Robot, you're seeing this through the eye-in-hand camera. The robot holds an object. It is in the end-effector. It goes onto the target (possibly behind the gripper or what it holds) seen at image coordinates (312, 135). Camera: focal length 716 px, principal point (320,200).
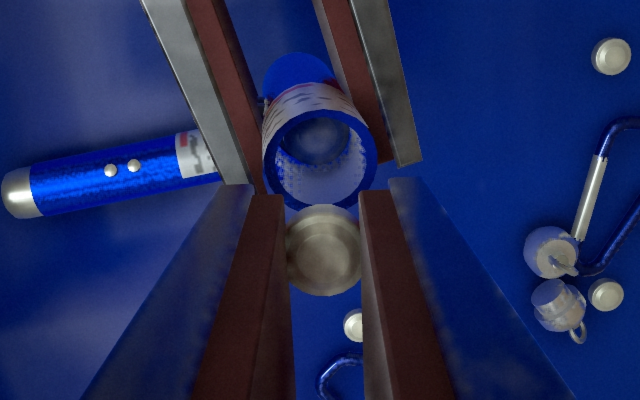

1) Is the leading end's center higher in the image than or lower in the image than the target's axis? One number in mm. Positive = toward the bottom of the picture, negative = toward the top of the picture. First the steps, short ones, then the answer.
Leading end at (323,244), target at (312,135)
Gap along the axis ≈ 24.0 mm
Pushed straight on, it lands at (312,178)
Its miss has a component of 43.7 px toward the bottom of the picture
Scale that way ≈ 7.31 px/mm
Offset = 43.7 / 7.31 = 6.0 mm
Final answer: 6.0
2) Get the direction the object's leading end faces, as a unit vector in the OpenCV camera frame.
[0.01, -0.31, 0.95]
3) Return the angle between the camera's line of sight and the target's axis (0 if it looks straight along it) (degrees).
13
